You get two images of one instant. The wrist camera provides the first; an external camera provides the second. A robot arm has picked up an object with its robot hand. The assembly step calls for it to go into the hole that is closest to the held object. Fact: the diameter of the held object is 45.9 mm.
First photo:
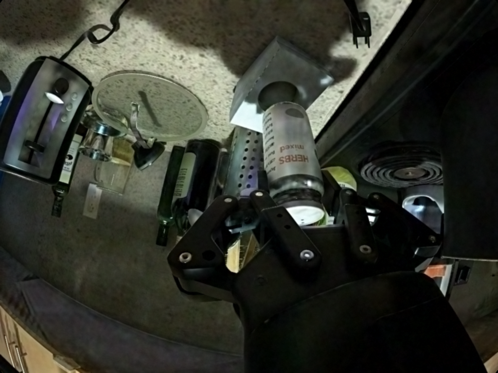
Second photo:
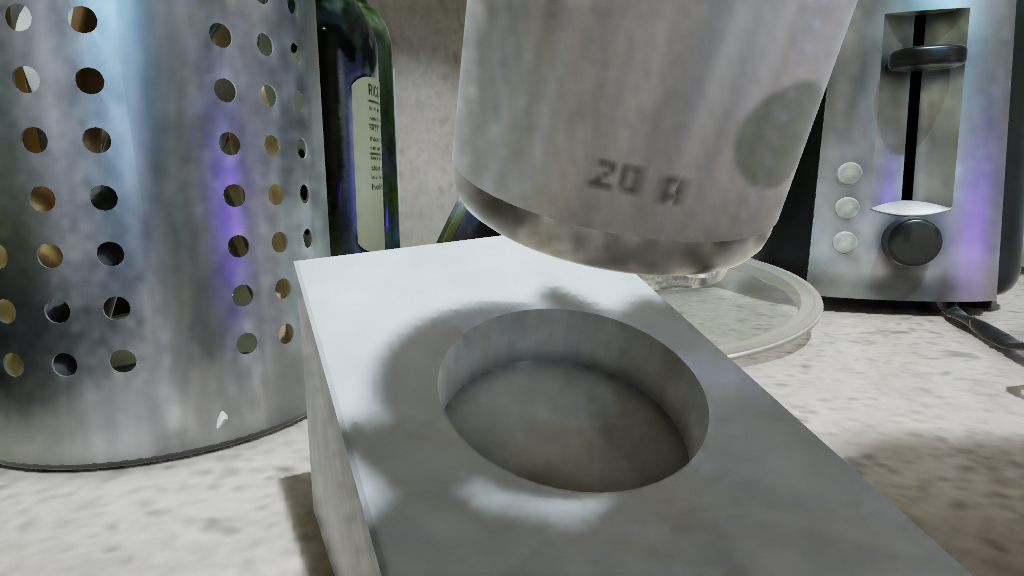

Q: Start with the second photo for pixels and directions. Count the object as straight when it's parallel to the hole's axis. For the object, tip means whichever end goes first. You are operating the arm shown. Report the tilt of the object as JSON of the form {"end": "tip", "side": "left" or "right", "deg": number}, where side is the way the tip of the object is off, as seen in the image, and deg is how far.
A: {"end": "tip", "side": "left", "deg": 2.1}

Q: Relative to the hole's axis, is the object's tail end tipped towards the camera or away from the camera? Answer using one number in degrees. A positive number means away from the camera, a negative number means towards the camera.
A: 4.6

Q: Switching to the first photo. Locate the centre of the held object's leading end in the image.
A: (284, 117)

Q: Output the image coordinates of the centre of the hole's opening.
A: (279, 98)

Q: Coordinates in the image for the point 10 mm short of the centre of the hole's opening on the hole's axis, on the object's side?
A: (280, 104)

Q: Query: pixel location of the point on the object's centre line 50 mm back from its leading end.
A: (290, 157)

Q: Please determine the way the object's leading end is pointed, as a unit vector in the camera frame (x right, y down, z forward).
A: [0.00, -0.87, 0.50]

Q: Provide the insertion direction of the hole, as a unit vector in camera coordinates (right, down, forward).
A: [-0.09, -0.86, 0.50]

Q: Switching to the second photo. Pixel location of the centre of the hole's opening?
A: (572, 383)

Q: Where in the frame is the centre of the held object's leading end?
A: (603, 214)

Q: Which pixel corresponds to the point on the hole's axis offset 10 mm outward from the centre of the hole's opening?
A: (580, 337)

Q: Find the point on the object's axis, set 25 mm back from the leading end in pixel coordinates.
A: (643, 33)

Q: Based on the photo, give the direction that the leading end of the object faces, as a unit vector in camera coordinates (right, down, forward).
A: [-0.14, 0.88, 0.46]

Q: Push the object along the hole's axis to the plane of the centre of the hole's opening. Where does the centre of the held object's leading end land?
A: (573, 383)

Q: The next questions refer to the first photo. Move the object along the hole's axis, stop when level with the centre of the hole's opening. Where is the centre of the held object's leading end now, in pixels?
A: (278, 98)
